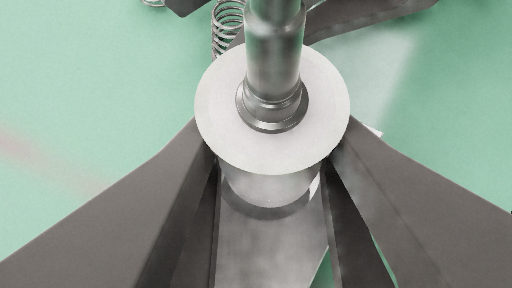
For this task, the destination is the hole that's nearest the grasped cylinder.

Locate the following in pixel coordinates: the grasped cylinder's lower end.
(269, 163)

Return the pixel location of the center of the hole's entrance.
(266, 167)

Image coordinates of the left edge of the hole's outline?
(213, 163)

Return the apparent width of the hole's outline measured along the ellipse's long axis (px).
107 px

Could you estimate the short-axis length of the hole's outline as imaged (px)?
102 px

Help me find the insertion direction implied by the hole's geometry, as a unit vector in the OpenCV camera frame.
[0.01, 0.34, 0.94]

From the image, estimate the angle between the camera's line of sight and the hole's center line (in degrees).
17 degrees

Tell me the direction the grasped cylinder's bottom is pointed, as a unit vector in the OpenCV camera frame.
[0.02, 0.41, 0.91]

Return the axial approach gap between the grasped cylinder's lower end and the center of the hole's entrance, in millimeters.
3.1 mm

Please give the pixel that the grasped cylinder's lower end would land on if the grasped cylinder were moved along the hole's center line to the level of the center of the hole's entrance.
(269, 166)

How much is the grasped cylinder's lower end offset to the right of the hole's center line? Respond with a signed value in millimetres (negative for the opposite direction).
+0.7

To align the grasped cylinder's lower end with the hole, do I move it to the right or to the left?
Left

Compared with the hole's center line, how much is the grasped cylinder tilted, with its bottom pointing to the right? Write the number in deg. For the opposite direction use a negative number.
+1

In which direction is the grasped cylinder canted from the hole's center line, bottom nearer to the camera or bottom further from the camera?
Nearer

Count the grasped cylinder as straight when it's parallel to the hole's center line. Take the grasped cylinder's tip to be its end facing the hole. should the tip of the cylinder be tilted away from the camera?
yes

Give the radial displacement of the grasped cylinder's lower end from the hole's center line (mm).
0.7 mm
